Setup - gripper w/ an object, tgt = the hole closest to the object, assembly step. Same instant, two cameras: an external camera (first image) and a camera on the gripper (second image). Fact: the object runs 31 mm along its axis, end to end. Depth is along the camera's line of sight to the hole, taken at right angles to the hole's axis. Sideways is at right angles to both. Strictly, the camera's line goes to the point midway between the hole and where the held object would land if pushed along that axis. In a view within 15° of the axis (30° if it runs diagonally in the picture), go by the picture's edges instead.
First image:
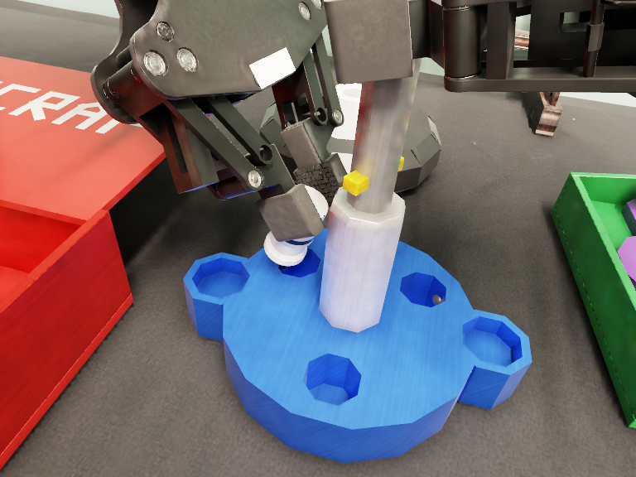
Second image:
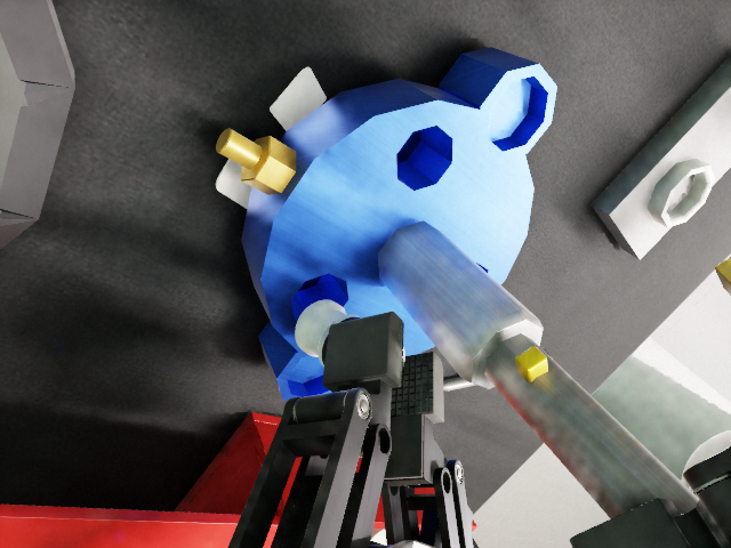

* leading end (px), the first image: [283, 250]
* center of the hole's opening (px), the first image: [297, 261]
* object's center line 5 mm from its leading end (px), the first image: [287, 243]
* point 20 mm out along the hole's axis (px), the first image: [299, 224]
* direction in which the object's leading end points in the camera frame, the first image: [-0.32, 0.62, 0.72]
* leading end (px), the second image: [316, 324]
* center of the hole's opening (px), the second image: [320, 300]
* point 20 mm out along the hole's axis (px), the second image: [345, 340]
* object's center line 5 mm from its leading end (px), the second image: [326, 331]
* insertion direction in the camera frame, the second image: [-0.42, -0.54, 0.73]
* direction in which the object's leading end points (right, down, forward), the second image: [-0.63, -0.32, 0.70]
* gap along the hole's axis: 4.9 mm
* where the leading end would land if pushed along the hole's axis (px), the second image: [311, 315]
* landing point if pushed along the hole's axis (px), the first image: [283, 259]

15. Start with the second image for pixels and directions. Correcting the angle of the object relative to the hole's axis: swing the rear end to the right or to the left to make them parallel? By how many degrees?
17° left

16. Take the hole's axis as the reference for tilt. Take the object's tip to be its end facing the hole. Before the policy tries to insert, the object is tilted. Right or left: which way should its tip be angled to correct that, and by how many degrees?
Right, 17 degrees

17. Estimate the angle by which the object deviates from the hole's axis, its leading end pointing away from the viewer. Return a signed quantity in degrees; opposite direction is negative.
4

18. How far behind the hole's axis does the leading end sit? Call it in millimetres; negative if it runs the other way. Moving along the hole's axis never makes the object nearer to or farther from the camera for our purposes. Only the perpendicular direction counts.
3.6

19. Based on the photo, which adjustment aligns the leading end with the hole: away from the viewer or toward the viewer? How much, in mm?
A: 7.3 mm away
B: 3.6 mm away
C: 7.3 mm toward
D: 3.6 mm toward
D

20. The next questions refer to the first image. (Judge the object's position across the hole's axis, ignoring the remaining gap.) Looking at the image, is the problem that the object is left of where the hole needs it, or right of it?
It's left of it.
